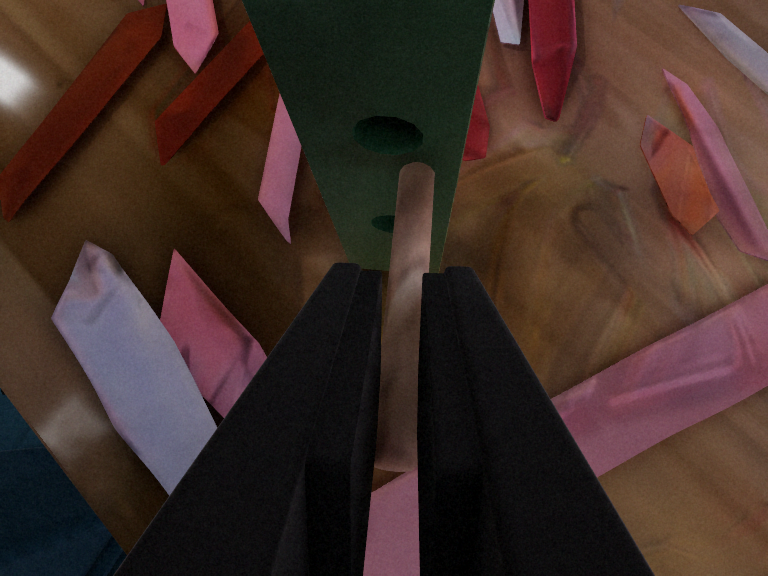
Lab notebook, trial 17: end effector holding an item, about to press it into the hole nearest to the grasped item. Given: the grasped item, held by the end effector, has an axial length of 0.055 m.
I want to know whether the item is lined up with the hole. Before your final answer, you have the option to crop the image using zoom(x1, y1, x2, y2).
zoom(280, 40, 560, 320)
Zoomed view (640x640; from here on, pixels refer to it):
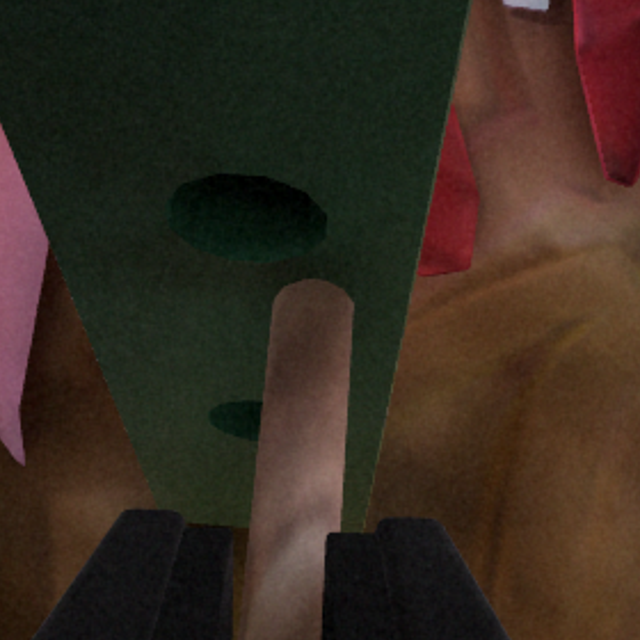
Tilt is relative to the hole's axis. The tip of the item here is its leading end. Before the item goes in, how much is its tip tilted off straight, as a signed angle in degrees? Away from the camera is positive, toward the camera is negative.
+15°
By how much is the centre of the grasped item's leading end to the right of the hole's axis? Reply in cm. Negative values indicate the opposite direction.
0.62
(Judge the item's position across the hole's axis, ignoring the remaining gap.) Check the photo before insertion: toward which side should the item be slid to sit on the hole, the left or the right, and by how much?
The left, 6.2 mm
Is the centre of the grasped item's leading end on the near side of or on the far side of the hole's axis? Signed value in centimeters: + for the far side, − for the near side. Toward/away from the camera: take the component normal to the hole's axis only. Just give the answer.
0.78
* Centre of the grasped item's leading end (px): [313, 302]
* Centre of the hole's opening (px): [246, 221]
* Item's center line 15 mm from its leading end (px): [301, 447]
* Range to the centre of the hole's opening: 9.4 cm
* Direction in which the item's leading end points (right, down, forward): [0.09, -0.87, 0.49]
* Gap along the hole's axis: 0.24 cm
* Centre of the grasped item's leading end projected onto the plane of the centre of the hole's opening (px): [316, 276]
